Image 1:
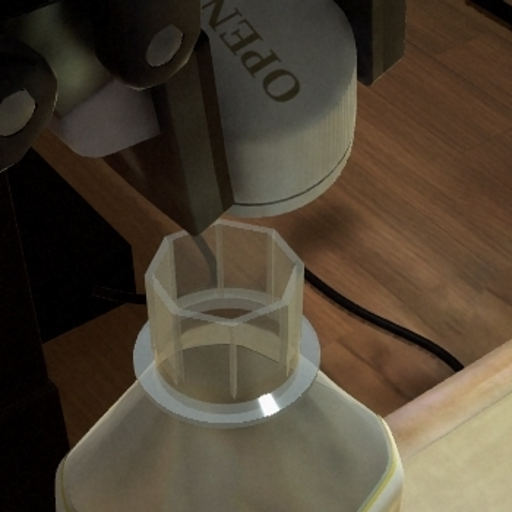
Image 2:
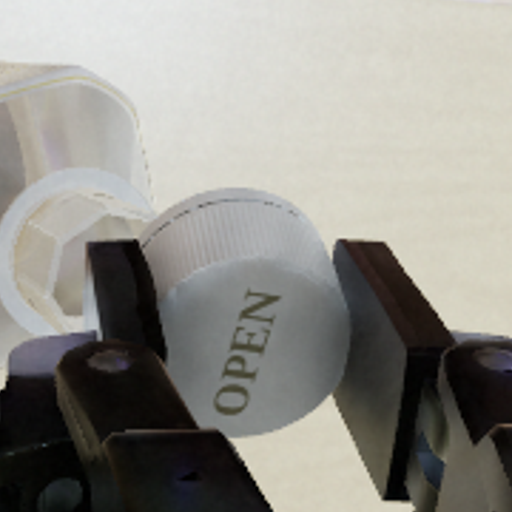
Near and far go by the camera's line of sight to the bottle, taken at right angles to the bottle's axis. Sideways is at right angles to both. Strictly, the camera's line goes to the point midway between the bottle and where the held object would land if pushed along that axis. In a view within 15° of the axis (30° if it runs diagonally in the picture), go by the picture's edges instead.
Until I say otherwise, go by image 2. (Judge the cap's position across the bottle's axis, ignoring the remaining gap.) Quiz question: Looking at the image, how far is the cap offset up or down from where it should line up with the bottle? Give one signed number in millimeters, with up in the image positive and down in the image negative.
+8 mm
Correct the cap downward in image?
Yes
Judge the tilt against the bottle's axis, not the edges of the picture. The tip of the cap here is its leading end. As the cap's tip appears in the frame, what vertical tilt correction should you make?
Tip tilted down
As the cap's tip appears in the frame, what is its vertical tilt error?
Tip tilted up
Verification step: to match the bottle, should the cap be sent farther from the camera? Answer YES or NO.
NO
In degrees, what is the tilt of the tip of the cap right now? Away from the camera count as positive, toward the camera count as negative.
+6.9°
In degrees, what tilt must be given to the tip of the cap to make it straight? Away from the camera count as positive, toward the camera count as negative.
-6.9°
